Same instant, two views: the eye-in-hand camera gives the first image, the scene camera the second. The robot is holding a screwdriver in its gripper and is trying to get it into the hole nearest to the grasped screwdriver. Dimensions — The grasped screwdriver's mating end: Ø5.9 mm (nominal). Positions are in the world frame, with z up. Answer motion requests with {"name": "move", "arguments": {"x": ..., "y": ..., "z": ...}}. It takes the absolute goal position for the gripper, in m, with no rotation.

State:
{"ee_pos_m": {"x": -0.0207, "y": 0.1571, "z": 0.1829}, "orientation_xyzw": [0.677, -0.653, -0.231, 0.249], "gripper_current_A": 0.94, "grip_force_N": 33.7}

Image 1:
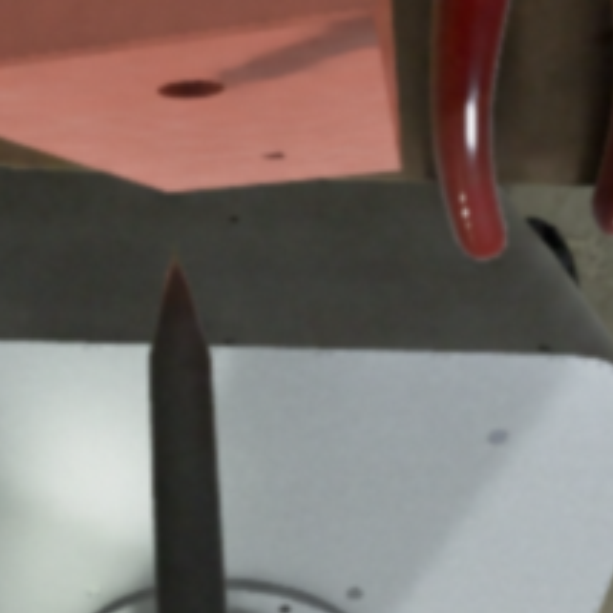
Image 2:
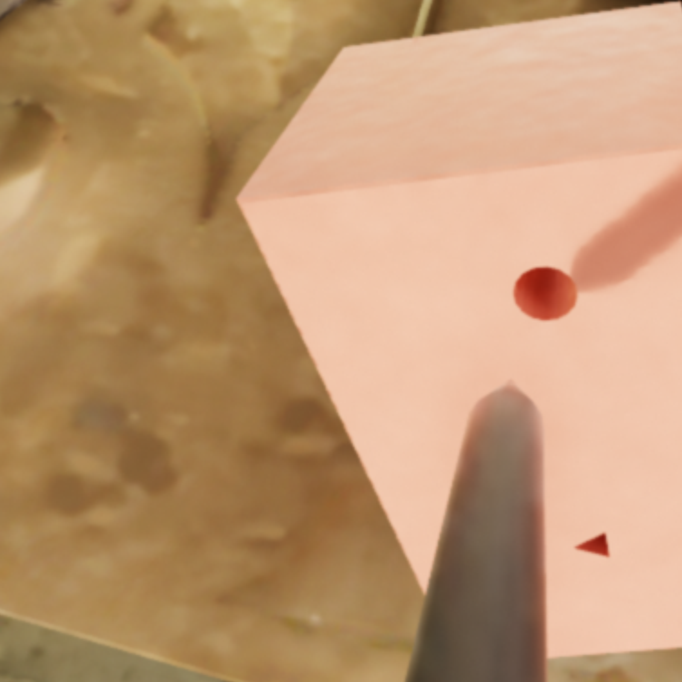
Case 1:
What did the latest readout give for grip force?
33.7 N

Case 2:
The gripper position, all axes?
{"x": -0.0207, "y": 0.1571, "z": 0.1829}

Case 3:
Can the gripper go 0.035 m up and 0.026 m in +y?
{"name": "move", "arguments": {"x": -0.0207, "y": 0.1831, "z": 0.2179}}
